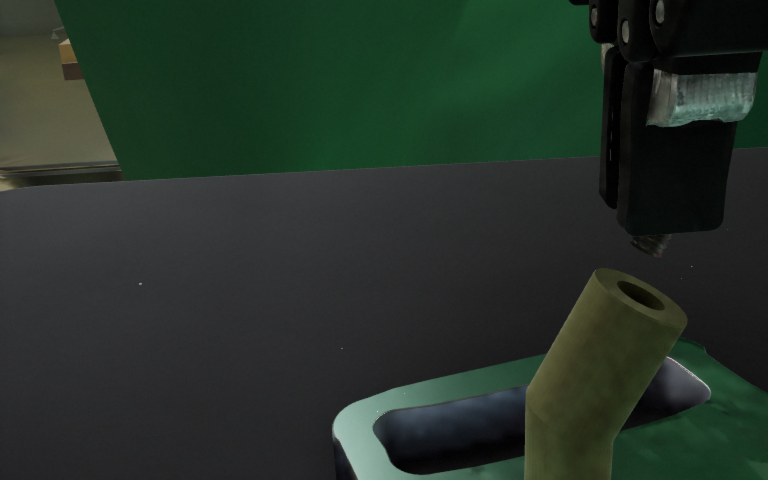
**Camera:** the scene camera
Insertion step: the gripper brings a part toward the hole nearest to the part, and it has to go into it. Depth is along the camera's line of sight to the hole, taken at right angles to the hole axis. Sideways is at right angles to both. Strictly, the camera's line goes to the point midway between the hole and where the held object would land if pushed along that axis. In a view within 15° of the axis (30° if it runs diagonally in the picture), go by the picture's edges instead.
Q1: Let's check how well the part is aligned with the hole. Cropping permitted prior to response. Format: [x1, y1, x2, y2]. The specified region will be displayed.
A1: [530, 200, 670, 340]
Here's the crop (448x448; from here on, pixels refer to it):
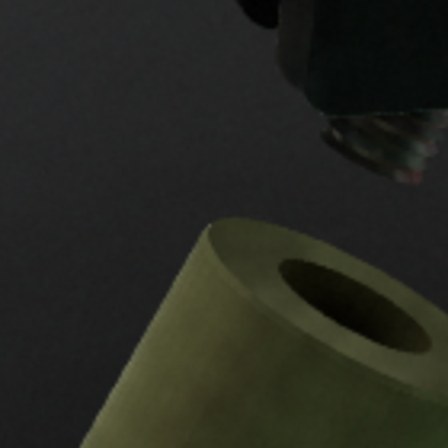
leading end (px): (370, 155)
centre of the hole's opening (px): (354, 305)
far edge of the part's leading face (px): (378, 144)
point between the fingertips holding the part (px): (407, 52)
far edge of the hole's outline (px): (365, 285)
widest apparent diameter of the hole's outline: 175 px
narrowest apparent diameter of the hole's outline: 47 px
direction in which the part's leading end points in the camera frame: [-0.35, 0.86, 0.36]
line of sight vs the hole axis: 74°
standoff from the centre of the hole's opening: 8.0 mm
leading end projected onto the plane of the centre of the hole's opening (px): (316, 247)
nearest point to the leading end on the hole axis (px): (412, 210)
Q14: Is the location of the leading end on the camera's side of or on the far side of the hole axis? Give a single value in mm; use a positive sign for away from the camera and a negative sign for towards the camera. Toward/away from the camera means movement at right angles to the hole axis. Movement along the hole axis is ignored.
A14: 8.2
